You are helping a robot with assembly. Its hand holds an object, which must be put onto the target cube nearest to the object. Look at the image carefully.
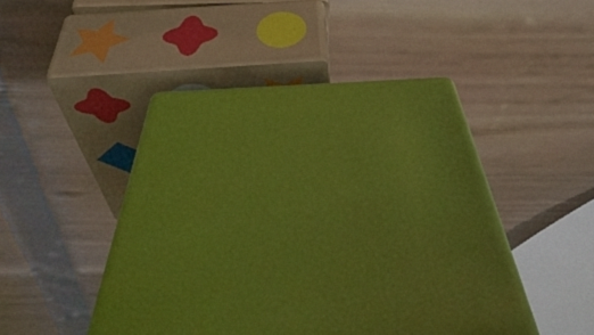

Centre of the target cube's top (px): [207, 152]
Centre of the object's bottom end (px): [308, 186]
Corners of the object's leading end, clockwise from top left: [150, 88], [453, 72], [435, 265], [192, 278]
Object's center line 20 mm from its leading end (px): [311, 269]
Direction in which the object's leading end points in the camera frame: [-0.03, -0.53, 0.85]
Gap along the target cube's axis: 9.3 mm
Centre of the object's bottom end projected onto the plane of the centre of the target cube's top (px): [306, 149]
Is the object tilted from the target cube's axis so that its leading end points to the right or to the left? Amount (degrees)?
Right, 2°
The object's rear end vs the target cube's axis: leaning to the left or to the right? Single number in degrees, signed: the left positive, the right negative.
2
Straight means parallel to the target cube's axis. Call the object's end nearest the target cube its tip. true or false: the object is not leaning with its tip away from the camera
false
